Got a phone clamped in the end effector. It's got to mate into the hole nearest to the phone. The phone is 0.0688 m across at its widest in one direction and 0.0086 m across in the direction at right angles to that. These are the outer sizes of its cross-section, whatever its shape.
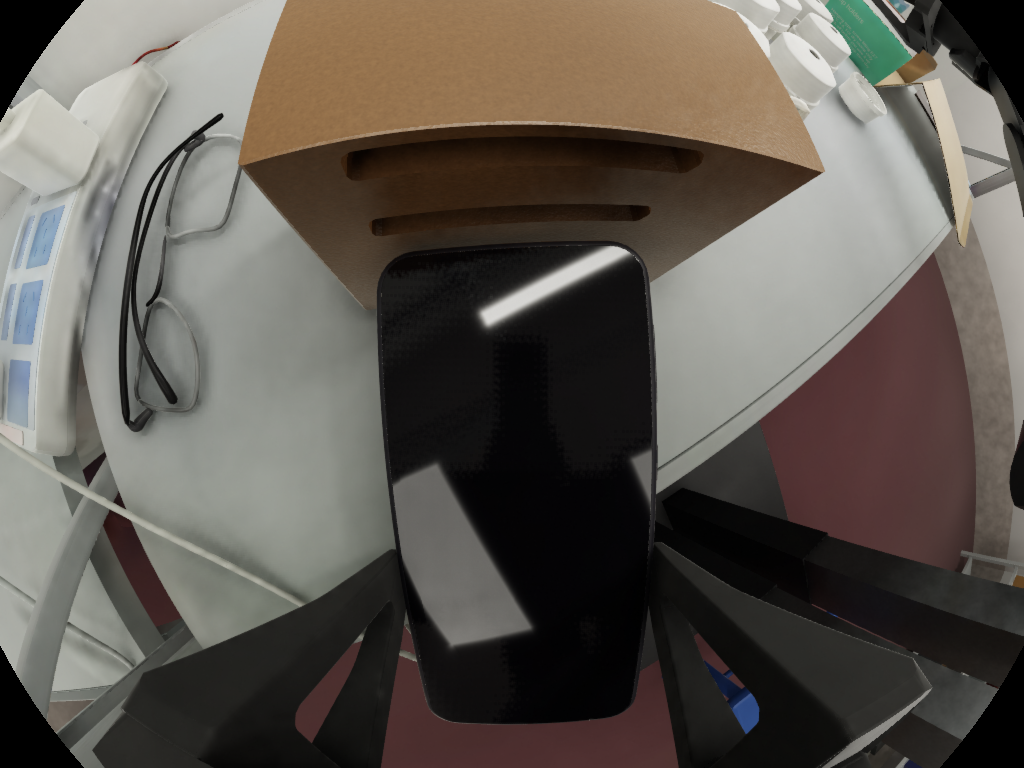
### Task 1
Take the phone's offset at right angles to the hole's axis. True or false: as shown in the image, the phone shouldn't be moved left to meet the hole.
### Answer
True
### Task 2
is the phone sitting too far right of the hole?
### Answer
no
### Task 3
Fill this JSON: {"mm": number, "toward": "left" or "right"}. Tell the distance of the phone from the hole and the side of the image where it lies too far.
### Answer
{"mm": 2.9, "toward": "left"}
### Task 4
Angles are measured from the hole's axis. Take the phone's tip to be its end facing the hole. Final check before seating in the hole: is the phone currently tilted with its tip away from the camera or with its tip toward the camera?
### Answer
It is tilted with its tip 4° toward the camera.
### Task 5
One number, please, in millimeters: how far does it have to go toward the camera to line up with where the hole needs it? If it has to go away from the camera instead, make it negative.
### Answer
+7.1 mm
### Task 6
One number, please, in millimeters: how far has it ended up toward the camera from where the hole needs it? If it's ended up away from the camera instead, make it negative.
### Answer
-7.1 mm
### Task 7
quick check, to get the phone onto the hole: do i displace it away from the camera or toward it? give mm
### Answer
toward the camera, 7.1 mm
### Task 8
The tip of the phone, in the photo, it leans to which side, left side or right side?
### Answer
right
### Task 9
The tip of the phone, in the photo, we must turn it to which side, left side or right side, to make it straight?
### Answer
left
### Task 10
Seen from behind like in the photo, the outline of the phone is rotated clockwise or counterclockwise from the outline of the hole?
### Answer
counterclockwise
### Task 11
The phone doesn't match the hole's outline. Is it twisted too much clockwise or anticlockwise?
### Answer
anticlockwise
